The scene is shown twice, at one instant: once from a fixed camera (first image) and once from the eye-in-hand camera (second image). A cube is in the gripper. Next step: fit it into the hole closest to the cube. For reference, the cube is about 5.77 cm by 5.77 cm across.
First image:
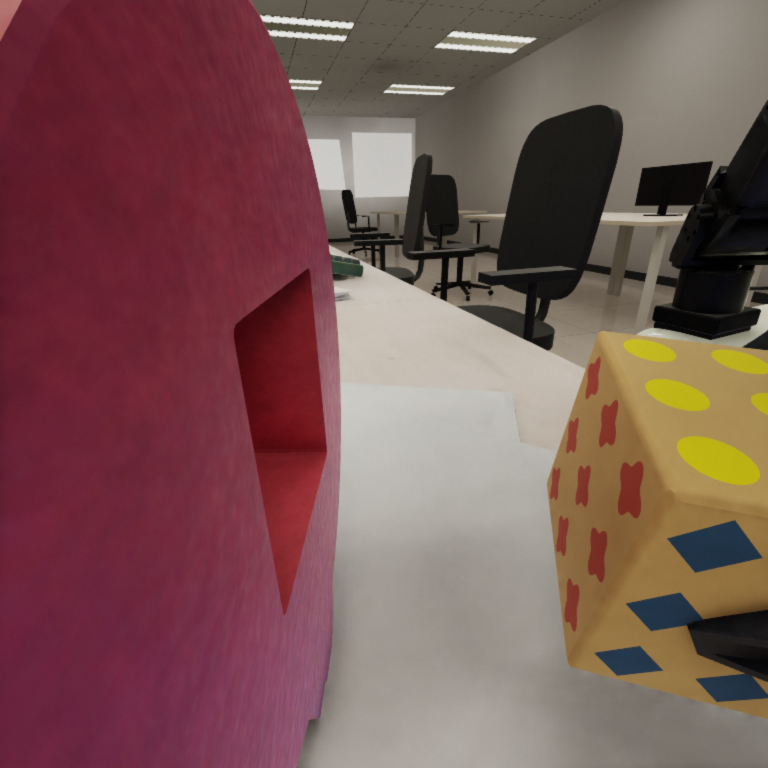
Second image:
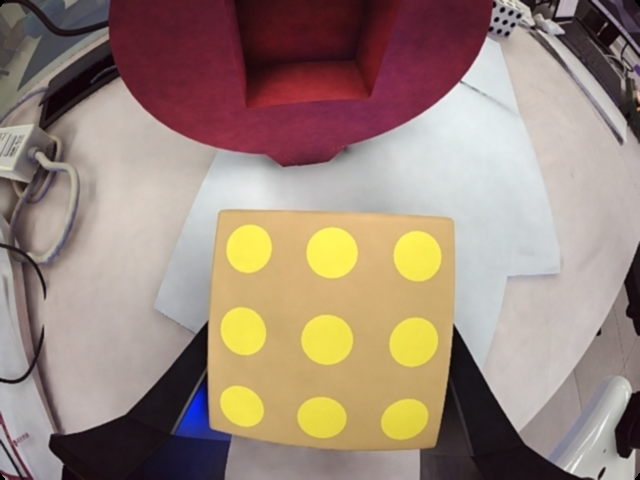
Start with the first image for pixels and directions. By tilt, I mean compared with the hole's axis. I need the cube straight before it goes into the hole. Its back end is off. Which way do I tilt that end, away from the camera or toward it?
Away from the camera.
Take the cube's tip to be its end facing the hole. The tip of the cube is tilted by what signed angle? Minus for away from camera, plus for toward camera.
-8°
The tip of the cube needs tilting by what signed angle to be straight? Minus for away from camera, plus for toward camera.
+8°
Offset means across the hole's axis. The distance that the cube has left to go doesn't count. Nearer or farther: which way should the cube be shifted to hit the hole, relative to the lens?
Nearer
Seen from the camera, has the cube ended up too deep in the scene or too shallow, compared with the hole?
Too deep
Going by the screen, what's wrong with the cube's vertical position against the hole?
It's low
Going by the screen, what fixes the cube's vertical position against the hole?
Bring it higher
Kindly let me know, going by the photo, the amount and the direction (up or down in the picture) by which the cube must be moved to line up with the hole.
Up, 17 mm
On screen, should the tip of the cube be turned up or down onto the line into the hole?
down
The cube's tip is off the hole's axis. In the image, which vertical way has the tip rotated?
Up
